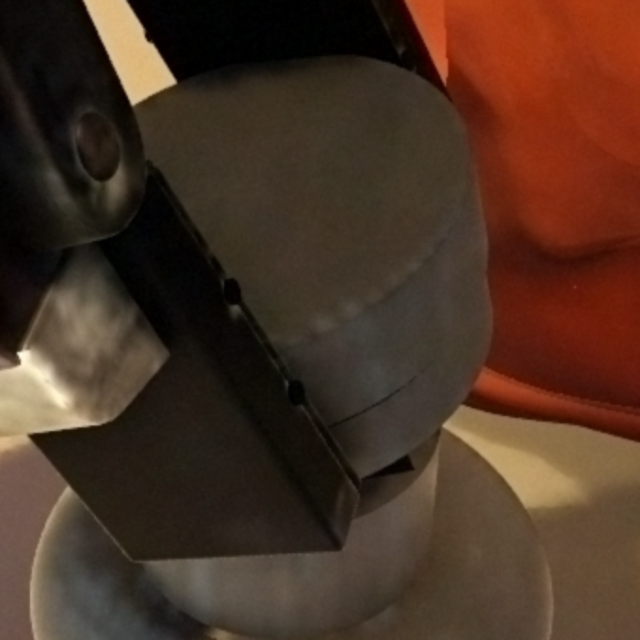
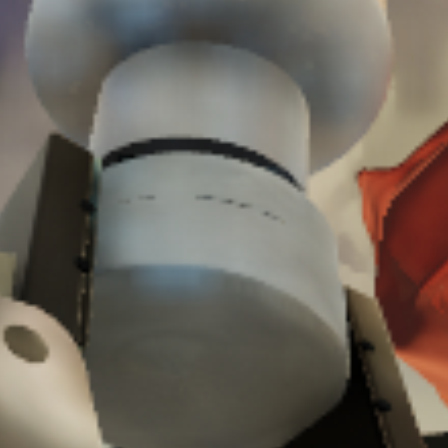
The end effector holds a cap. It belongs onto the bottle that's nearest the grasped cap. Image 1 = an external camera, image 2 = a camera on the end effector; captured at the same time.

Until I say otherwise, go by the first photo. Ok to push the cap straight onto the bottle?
Not yet. Swing the cap's rear end 12° to the right and 3° further from the camera, pivoting on its leading end. Then push it straight on.
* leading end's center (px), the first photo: (280, 344)
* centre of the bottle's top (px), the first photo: (277, 413)
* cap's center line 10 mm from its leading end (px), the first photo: (255, 268)
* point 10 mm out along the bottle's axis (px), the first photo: (275, 338)
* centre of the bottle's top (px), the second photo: (193, 207)
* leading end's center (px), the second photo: (193, 263)
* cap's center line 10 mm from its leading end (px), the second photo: (187, 320)
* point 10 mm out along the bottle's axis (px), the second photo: (187, 270)
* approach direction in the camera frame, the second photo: [0.05, -0.71, 0.70]
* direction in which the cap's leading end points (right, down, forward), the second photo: [0.03, -0.55, 0.84]
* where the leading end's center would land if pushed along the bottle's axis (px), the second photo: (198, 210)
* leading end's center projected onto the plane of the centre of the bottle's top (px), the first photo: (281, 408)
